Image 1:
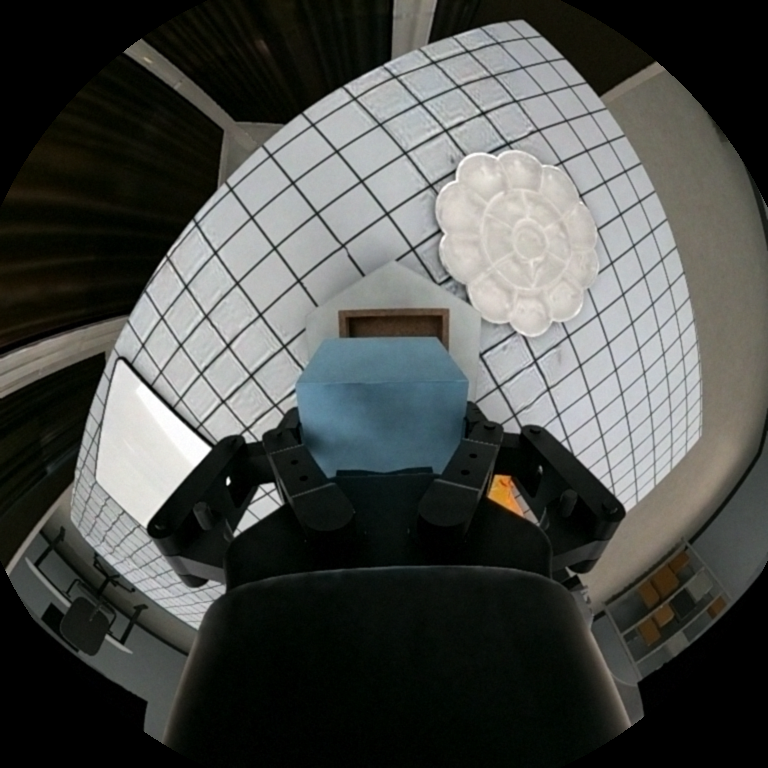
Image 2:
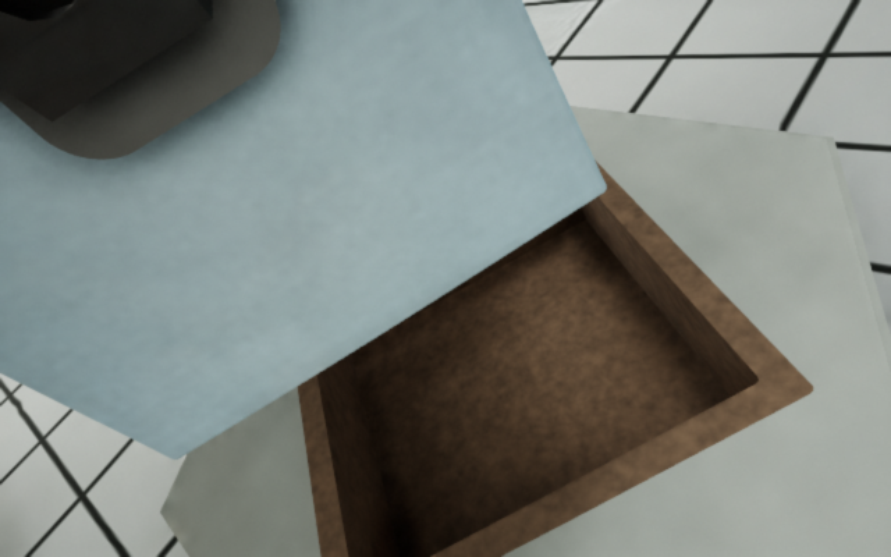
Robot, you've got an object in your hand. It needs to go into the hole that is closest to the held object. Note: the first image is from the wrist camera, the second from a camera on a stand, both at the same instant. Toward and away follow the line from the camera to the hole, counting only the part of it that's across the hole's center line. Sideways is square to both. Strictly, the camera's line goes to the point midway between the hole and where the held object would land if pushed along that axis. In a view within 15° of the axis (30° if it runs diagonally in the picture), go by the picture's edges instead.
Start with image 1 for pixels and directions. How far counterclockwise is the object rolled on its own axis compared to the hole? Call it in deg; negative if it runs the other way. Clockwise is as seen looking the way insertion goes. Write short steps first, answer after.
Across its leading end, its midline runs from [328, 389] to [434, 387]
Matched to the hole, that would run from [328, 390] to [434, 387]
So it's rolled about 1° clockwise
So: -1

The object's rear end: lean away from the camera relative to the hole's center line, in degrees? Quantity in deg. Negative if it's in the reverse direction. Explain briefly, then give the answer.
If it were straight, the object would be seen about 20° from end-on
It's seen about 25° from end-on
Its rear end leans 25 - 20 = 5° away from the camera, so its leading end points towards the camera
So: 5

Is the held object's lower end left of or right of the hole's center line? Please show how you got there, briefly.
Leading end at [381, 388], hole at [394, 362]
Gap along the axis ≈ 36.7 mm
Pushed straight in, it lands at [381, 372]
Its miss has a component of 14.7 px left
Scale that way ≈ 1.28 px/mm
Offset = 14.7 / 1.28 = 11.5 mm
So: left

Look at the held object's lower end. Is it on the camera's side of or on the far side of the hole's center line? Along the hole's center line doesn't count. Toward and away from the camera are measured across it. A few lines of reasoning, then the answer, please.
Image 1: leading end at [381, 388], hole at [394, 362]
Image 2: leading end at [342, 197], hole at [477, 333]
Let g be the gap along the axis, d the offset away from image 1's camera, and s the offset to the right in image 1
s ≈ -11.5 mm
In image 1 it looks 15.4 mm out along the axis: 0.27 g + 0.96 d + 0.09 s = 15.4
In image 2 it looks 33.3 mm out along the axis: 0.67 g + 0.04 d - 0.74 s = 33.3
Solving: g = 36.6 mm, d = 6.8 mm
So: far side
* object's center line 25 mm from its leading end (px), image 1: [382, 406]
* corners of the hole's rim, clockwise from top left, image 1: [344, 317], [443, 315], [440, 404], [350, 407]
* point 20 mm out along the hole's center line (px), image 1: [396, 370]
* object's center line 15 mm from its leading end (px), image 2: [288, 136]
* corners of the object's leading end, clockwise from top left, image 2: [192, 199], [453, 15], [612, 194], [178, 465]
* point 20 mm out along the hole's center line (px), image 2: [436, 272]
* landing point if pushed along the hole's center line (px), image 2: [431, 315]

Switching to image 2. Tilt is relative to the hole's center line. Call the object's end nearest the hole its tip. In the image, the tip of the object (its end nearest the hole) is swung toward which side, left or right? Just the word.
right

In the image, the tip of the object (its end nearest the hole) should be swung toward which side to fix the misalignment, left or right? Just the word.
left

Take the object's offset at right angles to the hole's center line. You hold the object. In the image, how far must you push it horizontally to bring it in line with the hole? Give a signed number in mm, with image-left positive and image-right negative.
-5.8 mm
